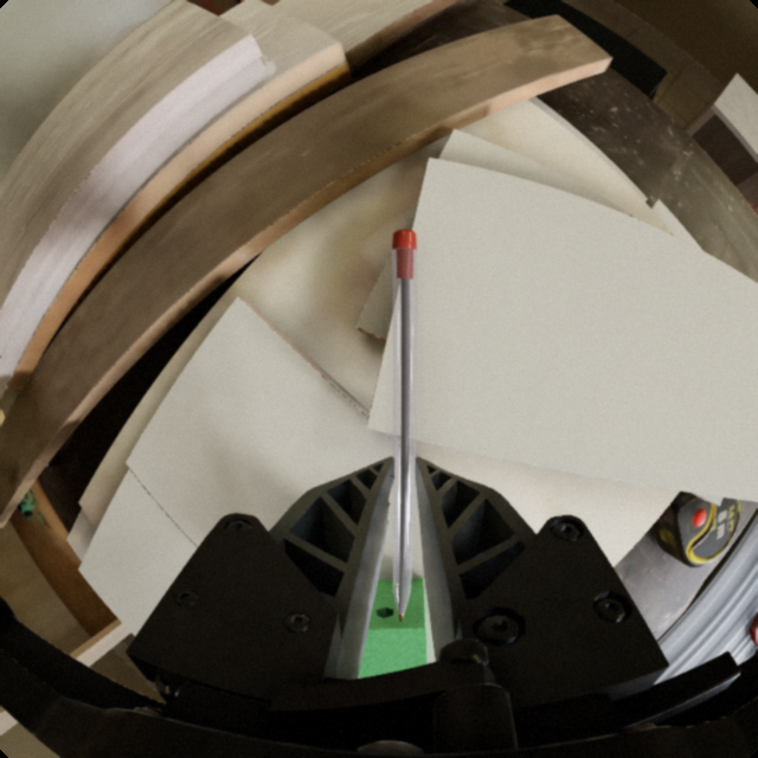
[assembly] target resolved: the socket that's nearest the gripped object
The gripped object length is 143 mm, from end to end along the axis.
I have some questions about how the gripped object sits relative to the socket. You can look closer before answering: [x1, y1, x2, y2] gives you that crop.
[340, 540, 470, 670]
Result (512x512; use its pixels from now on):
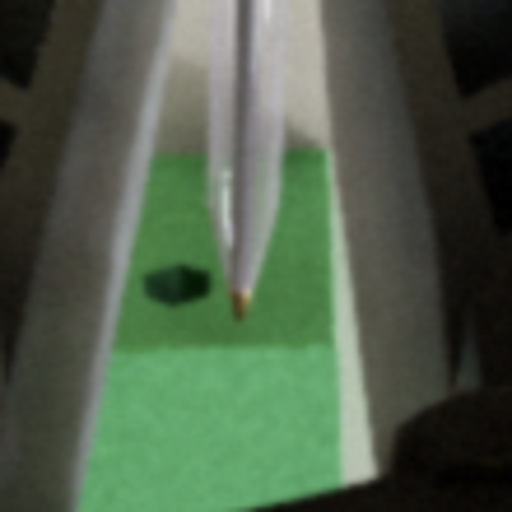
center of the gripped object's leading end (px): (239, 320)
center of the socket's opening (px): (176, 284)
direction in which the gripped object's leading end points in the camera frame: [0.01, 0.98, 0.19]
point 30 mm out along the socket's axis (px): (153, 53)
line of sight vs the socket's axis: 55°

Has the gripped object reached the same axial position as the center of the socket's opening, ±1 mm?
yes
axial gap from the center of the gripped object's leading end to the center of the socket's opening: 0.6 mm
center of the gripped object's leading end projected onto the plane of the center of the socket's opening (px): (239, 325)

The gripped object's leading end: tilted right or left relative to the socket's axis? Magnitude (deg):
left, 4°

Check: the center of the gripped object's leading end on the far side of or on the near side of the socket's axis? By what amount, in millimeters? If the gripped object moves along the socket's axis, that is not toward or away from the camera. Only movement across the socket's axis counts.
near side, 8.8 mm

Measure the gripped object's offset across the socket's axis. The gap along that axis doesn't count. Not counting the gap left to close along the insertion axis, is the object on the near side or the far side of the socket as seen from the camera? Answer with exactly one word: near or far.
near

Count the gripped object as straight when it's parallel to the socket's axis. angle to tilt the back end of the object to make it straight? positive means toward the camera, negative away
-12°

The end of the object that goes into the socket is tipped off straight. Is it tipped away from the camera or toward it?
away
